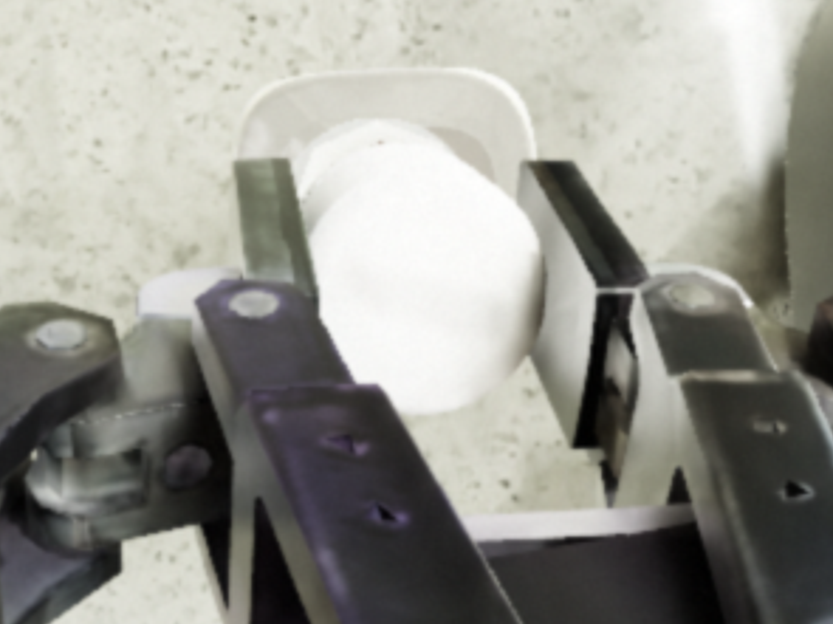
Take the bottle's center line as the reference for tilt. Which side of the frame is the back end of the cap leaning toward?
Right

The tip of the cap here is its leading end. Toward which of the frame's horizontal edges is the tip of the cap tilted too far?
Toward the top edge

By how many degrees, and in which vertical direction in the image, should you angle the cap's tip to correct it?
10° down

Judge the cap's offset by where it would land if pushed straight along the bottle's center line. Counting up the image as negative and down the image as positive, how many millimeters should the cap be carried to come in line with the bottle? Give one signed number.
-6.9 mm

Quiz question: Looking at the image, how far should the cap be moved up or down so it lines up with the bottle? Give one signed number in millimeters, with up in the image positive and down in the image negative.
+6.9 mm

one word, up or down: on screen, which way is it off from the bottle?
down

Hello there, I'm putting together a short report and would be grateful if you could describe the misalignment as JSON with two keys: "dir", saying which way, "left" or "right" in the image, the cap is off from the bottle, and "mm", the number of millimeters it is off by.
{"dir": "right", "mm": 2.8}
